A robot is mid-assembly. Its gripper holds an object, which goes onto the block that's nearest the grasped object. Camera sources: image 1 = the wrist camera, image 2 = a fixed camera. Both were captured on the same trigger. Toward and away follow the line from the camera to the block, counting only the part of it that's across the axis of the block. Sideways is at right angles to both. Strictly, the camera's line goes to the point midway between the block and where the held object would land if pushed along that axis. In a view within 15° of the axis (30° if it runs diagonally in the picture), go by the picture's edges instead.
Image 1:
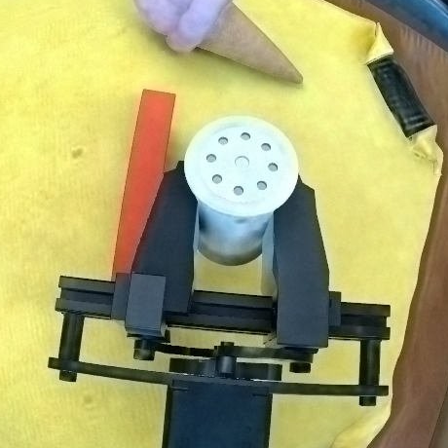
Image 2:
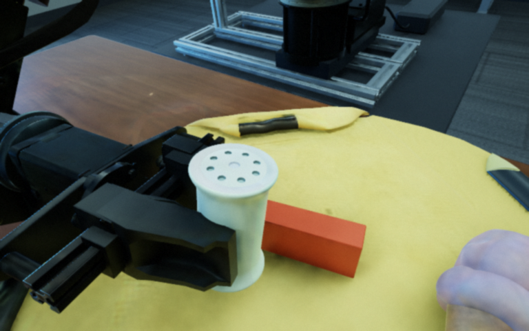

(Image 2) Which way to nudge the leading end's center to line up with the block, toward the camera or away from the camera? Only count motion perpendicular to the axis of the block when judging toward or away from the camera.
Away
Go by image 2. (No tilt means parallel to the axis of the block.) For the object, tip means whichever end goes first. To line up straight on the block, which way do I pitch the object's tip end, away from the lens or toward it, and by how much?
Away from the lens, 6°
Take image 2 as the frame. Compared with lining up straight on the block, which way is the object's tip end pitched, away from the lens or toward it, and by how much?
Toward the lens, 6°
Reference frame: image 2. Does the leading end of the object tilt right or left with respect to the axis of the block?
Left
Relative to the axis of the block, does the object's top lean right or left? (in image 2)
Right
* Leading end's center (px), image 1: (231, 226)
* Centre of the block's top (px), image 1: (142, 193)
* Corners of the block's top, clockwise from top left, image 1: (142, 87), (176, 93), (145, 317), (106, 312)
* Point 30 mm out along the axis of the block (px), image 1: (146, 165)
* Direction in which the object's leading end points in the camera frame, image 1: [-0.05, 0.29, 0.96]
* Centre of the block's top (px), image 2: (274, 211)
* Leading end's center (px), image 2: (229, 261)
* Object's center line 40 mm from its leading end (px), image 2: (233, 188)
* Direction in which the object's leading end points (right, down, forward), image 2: [-0.10, 0.82, 0.57]
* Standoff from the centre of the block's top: 3.3 mm
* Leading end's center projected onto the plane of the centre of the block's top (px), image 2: (230, 265)
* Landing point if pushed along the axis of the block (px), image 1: (228, 228)
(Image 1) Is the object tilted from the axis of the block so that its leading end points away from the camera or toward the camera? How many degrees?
Toward, 2°
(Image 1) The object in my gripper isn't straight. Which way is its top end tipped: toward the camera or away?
Away from the camera.
